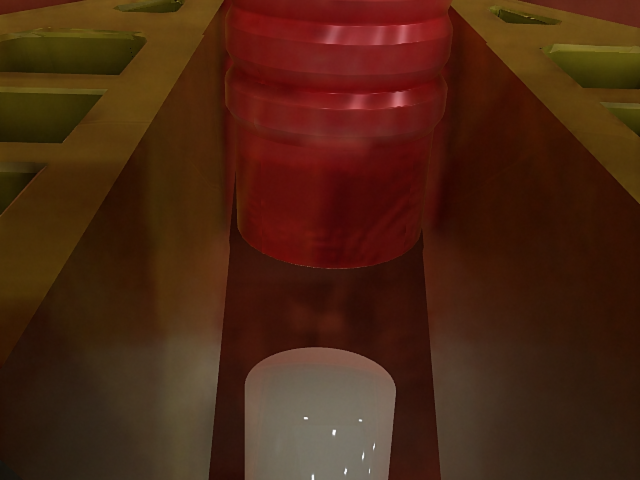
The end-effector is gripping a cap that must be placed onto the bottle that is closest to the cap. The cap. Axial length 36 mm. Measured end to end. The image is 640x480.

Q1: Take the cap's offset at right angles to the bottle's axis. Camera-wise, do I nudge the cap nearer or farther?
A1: nearer
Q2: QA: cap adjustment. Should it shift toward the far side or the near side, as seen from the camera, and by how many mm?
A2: Near side, 1.7 mm
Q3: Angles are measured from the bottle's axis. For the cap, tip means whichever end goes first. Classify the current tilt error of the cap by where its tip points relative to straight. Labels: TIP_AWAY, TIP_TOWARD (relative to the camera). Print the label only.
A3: TIP_AWAY
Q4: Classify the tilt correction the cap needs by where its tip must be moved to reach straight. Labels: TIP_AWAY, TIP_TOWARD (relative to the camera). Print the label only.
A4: TIP_TOWARD
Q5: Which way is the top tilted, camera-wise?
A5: Toward the camera.
